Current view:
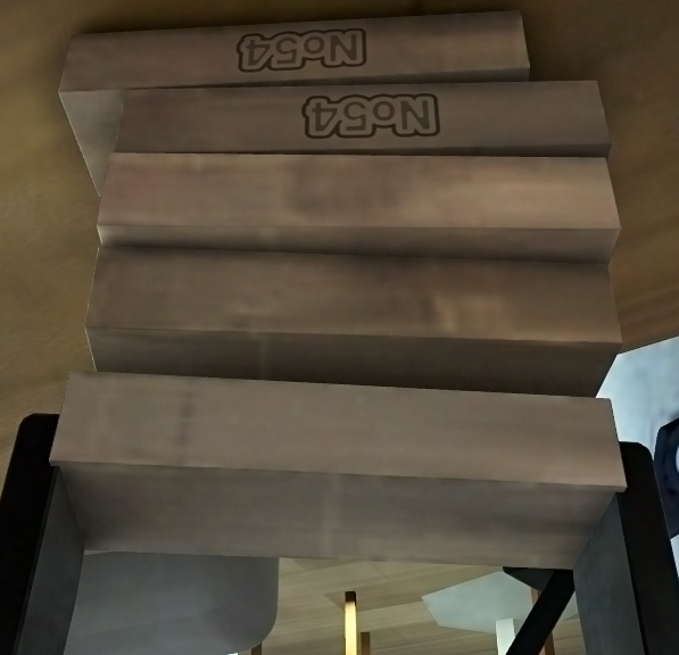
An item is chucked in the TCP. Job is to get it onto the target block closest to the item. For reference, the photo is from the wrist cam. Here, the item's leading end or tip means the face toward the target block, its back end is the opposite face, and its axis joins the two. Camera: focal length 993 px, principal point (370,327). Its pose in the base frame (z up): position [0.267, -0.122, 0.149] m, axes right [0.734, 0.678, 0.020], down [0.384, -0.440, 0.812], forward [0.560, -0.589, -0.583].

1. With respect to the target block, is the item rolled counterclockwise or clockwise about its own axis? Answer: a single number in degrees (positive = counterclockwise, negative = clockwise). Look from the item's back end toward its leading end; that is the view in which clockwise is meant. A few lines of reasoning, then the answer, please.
Across its leading end, its midline runs from (81,420) to (588,444)
Matched to the target block, that would run from (82,421) to (589,443)
So it's rolled about 1° clockwise
Answer: -1
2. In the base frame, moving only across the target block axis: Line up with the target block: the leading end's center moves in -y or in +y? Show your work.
Move right ≈ 2.1 mm, along [0.75, 0.67, 0.00]
Move away from the camera ≈ -3.9 mm, along [0.67, -0.75, 0.00]
y: 2.1 × 0.67 + -3.9 × -0.75 = 4.3 mm
Answer: +y
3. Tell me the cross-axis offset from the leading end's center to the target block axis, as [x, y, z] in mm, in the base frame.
[-1.0, 4.3, 0.0]
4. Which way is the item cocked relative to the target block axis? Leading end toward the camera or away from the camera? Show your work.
Leading end at (339,432)
10 mm back along its center line: (338,491)
If it were straight, that would be at (340,494)
The difference has a component of 2.3 px toward the camera
At about 3.16 px/mm, that's 2.3 / 3.16 = 0.7 mm
Its back end leans asin(0.7 / 10) = 4° that way, so its leading end points away from the camera
Answer: away
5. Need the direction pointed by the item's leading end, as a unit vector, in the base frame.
[0.06, -0.04, -1.00]
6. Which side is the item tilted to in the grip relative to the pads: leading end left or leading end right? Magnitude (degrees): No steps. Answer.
0 deg
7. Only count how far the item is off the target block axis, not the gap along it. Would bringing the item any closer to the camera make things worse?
No
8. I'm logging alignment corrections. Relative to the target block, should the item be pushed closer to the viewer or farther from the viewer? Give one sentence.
It should be pushed closer to the viewer.
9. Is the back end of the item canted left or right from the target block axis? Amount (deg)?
1 deg left
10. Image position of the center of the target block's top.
(353,382)
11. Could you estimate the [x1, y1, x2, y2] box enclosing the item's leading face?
[69, 369, 611, 486]
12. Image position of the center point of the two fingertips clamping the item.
(339,416)
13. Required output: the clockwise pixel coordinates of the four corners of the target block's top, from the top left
(81,325), (626,342), (581,430), (105,419)
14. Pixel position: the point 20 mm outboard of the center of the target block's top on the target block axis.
(355,505)
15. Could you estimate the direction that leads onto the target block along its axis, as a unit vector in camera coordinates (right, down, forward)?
[-0.02, -0.81, 0.58]
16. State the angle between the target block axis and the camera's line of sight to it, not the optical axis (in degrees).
57
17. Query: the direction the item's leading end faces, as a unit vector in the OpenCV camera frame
[0.00, -0.77, 0.64]
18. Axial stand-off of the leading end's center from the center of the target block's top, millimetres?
6.3 mm
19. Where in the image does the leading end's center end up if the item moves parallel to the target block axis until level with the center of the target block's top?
(339,396)
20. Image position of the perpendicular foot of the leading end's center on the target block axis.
(354,419)
